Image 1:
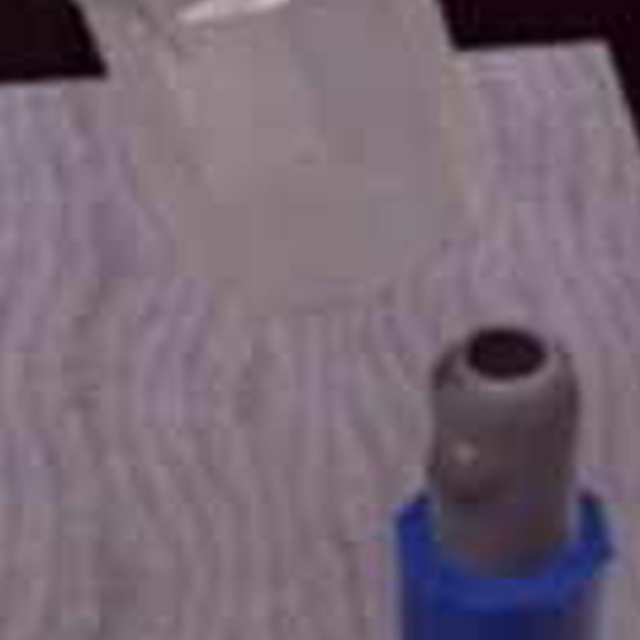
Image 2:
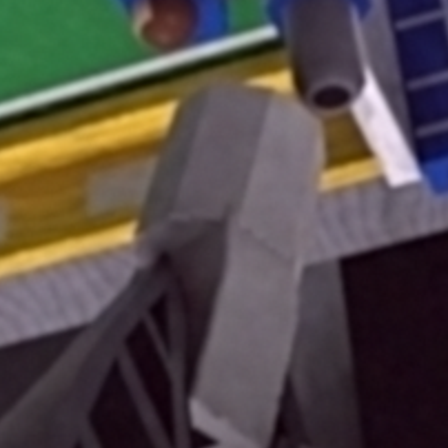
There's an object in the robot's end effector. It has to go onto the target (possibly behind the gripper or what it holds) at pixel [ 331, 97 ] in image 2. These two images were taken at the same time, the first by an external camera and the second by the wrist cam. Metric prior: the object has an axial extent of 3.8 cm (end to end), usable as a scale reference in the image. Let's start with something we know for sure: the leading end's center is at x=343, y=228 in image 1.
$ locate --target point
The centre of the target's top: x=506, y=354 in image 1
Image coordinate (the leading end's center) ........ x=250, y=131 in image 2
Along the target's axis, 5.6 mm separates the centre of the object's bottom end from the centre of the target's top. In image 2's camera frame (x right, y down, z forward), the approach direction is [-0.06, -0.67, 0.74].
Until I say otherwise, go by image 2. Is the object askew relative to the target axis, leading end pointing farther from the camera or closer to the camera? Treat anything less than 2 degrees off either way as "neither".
Farther

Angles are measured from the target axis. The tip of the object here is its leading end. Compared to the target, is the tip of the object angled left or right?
Right.

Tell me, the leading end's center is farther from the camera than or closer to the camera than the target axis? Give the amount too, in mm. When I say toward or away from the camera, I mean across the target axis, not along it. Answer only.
Closer, 3.0 mm

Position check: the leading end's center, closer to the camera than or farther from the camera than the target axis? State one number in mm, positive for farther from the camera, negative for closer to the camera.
-3.0
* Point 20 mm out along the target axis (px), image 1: x=510, y=45
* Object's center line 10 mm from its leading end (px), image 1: x=287, y=72
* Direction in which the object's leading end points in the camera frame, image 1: [0.26, 0.84, 0.48]
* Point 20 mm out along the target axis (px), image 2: x=354, y=253
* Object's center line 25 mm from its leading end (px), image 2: x=196, y=331
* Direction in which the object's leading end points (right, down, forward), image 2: [0.23, -0.63, 0.74]
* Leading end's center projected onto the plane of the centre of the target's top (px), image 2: x=246, y=90
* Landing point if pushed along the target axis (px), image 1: x=345, y=308
